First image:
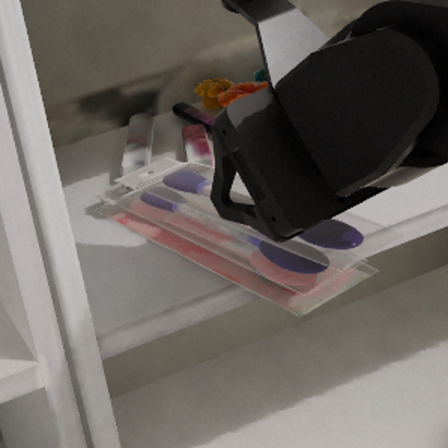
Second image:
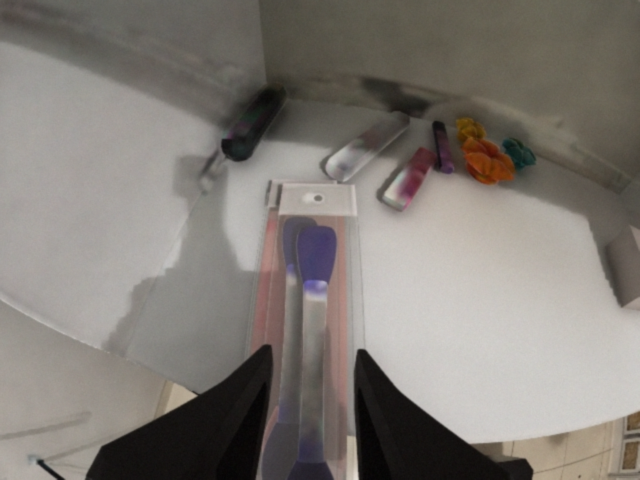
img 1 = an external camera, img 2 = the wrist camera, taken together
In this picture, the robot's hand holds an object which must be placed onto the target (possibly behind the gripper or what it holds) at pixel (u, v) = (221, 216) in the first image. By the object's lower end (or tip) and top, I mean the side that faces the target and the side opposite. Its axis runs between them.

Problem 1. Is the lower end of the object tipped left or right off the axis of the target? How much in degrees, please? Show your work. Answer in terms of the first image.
Lower end at [235, 206]
10 mm back along its center line: [232, 190]
If it were straight, that would be at [232, 191]
The difference has a component of 0.2 px left
At about 1.75 px/mm, that's 0.2 / 1.75 = 0.1 mm
Its top leans asin(0.1 / 10) = 1° that way, so its lower end points right
Answer: Right, 1°

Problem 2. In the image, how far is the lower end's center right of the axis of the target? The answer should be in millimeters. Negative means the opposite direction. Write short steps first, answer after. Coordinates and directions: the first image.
Lower end at [235, 206], target at [221, 216]
Gap along the axis ≈ 2.9 mm
Pushed straight on, it lands at [235, 210]
Its miss has a component of 14.8 px right
Scale that way ≈ 1.74 px/mm
Offset = 14.8 / 1.74 = 8.5 mm
Answer: 8.5

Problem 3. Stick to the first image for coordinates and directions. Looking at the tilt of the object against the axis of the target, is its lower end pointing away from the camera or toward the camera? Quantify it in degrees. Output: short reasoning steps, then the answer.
Lower end at [235, 206]
10 mm back along its center line: [232, 190]
If it were straight, that would be at [232, 191]
The difference has a component of 0.1 px away from the camera
At about 0.74 px/mm, that's 0.1 / 0.74 = 0.1 mm
Its top leans asin(0.1 / 10) = 1° that way, so its lower end points toward the camera
Answer: Toward, 1°

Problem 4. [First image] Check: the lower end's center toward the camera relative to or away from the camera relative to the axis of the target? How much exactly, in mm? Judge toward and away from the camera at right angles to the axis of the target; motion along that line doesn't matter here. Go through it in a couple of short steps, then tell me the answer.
The first image: lower end at [235, 206], target at [221, 216]
The second image: lower end at [314, 345], target at [291, 343]
Let g be the gap along the axis, d the offset away from the first image's camera, and s the offset to the right in the first image
s ≈ 8.5 mm
In the first image it looks 5.0 mm out along the axis: 0.89 g + 0.45 d = 5.0
In the second image it looks 8.7 mm across the axis (right is positive): 0.89 d + 0.46 s = 8.7
Solving: g = 2.9 mm, d = 5.4 mm
Answer: Away, 5.4 mm
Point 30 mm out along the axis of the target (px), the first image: [214, 170]
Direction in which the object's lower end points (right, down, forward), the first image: [0.22, 0.92, 0.34]
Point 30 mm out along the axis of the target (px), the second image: [284, 327]
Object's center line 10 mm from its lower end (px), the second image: [313, 340]
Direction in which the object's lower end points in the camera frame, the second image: [-0.01, 0.56, 0.83]
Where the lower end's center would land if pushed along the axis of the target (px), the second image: [314, 346]
